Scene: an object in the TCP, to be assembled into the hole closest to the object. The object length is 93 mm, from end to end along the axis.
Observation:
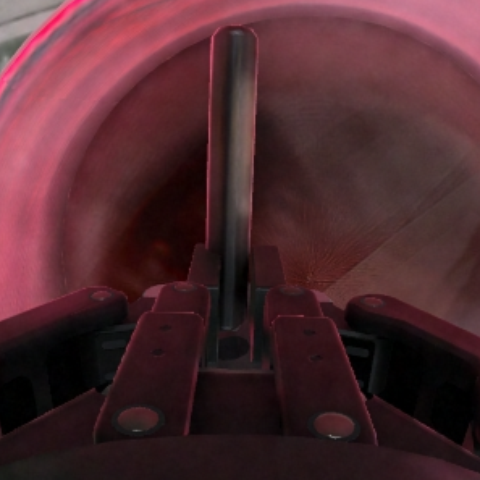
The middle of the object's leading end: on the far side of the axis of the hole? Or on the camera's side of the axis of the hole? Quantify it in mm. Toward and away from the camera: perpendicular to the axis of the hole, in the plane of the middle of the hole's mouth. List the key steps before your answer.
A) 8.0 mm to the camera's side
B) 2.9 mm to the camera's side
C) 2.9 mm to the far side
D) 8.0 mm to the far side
Leading end at x=225, y=329, hole at x=229, y=347
Gap along the axis ≈ 13.4 mm
Pushed straight in, it lands at x=229, y=362
Its miss has a component of 14.4 px towards the camera
Scale that way ≈ 1.81 px/mm
Offset = 14.4 / 1.81 = 8.0 mm
So: A
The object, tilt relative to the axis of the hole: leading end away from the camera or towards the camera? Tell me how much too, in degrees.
Towards, 9°
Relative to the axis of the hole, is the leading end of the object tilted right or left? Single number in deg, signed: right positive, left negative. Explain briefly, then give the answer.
Leading end at x=225, y=329
50 mm back along its center line: x=230, y=172
If it were straight, that would be at x=205, y=180
The difference has a component of 26.4 px right
At about 3.57 px/mm, that's 26.4 / 3.57 = 7.4 mm
Its tail end leans asin(7.4 / 50) = 9° that way, so its leading end points left
So: -9
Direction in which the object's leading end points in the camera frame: [-0.03, 0.92, 0.39]
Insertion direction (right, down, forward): [0.10, 0.84, 0.54]
